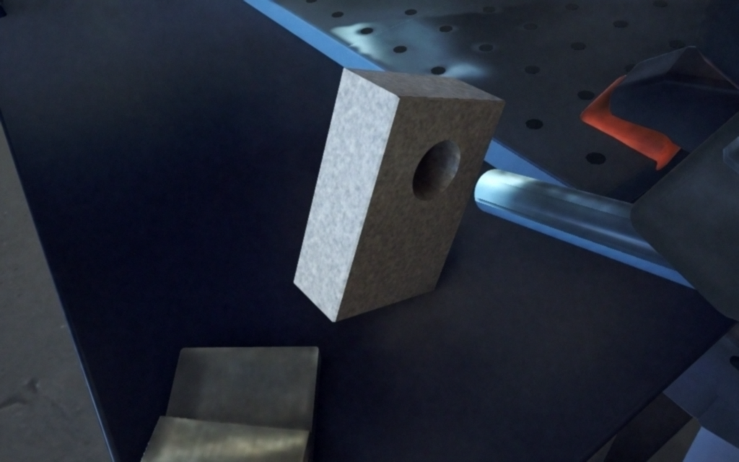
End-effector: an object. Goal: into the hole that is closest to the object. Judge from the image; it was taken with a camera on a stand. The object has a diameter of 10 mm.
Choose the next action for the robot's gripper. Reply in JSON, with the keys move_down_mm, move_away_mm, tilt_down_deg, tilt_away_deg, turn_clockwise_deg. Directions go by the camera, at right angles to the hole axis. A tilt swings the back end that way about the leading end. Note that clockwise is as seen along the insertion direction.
{"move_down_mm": 2.6, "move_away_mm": -5.1, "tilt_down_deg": 9, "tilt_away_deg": 20, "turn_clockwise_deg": 0}

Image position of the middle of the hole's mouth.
(436, 171)

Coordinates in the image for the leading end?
(490, 190)

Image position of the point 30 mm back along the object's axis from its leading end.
(599, 224)

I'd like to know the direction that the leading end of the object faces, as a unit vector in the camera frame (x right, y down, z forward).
[-0.47, -0.27, 0.84]

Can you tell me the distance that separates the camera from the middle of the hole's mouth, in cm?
12.7 cm

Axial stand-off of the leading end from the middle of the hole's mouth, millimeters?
12.0 mm

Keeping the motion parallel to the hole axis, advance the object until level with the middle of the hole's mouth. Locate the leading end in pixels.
(452, 167)
